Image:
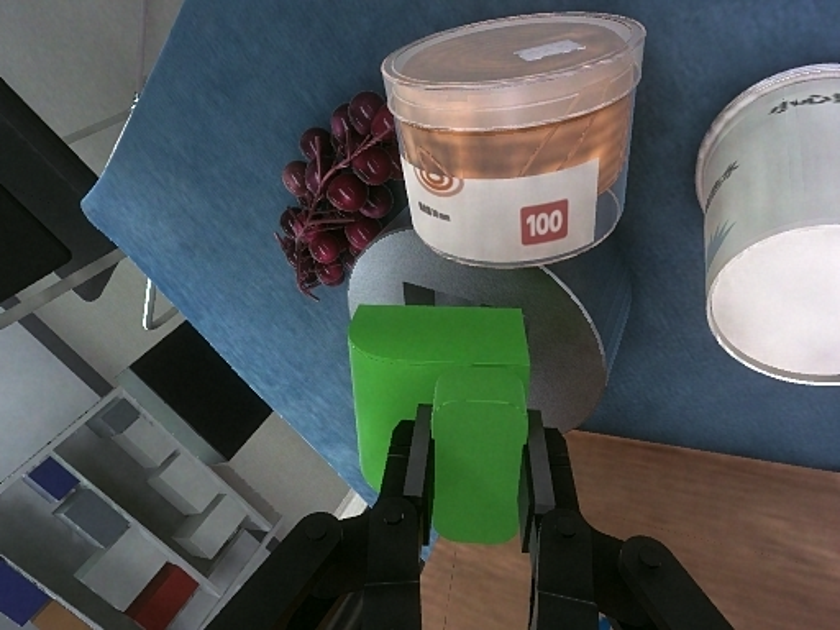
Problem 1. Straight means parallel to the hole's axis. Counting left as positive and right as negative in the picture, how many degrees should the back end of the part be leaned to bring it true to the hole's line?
14°

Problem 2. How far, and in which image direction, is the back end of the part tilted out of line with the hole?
14° to the right

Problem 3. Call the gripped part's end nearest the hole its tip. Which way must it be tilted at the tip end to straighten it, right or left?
right

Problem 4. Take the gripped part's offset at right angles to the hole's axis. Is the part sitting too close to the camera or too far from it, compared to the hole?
Too close

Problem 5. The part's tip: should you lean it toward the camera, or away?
toward

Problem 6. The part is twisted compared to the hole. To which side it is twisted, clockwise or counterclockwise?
Counterclockwise
